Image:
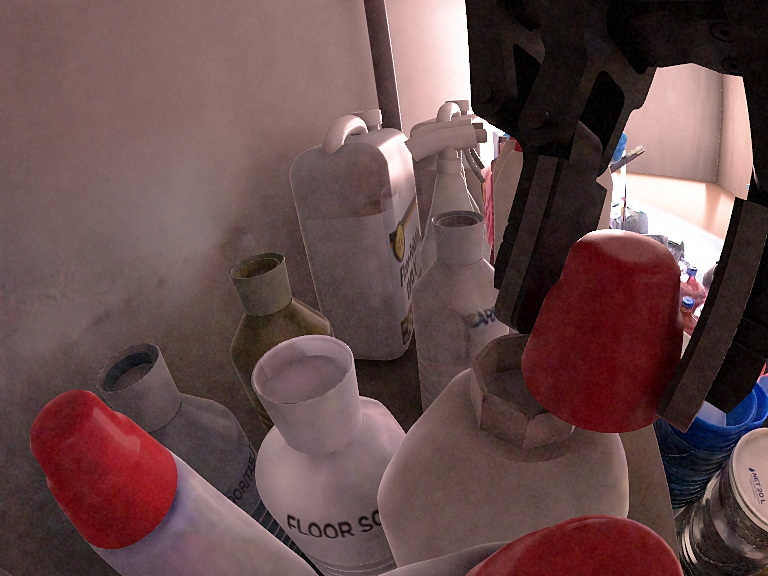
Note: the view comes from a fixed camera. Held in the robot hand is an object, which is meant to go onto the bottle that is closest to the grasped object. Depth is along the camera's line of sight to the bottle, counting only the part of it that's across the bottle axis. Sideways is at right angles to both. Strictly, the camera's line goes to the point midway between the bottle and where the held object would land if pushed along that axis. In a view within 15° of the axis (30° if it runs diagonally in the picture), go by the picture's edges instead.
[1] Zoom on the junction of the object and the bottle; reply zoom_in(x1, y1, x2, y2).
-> zoom_in(360, 186, 750, 576)
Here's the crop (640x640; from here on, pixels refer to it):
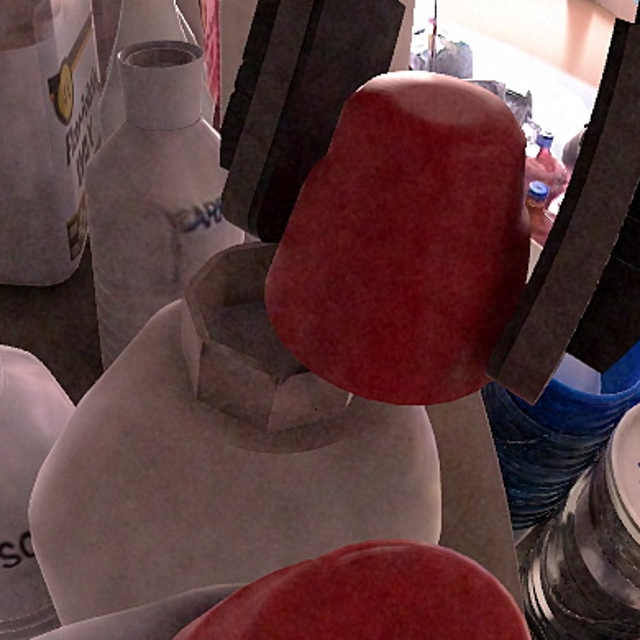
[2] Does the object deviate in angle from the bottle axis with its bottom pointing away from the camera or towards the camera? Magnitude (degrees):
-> 1° away
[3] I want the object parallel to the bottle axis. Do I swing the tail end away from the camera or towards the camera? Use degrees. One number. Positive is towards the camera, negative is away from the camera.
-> -1
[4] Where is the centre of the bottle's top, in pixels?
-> (285, 298)
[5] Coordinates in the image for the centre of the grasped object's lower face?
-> (393, 303)
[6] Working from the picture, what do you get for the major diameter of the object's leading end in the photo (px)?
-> 255
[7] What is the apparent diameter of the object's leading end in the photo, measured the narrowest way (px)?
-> 181
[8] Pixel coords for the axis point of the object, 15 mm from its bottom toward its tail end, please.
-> (418, 206)
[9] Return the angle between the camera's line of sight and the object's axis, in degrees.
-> 49
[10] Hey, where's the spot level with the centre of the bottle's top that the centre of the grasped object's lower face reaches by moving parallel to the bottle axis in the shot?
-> (388, 319)
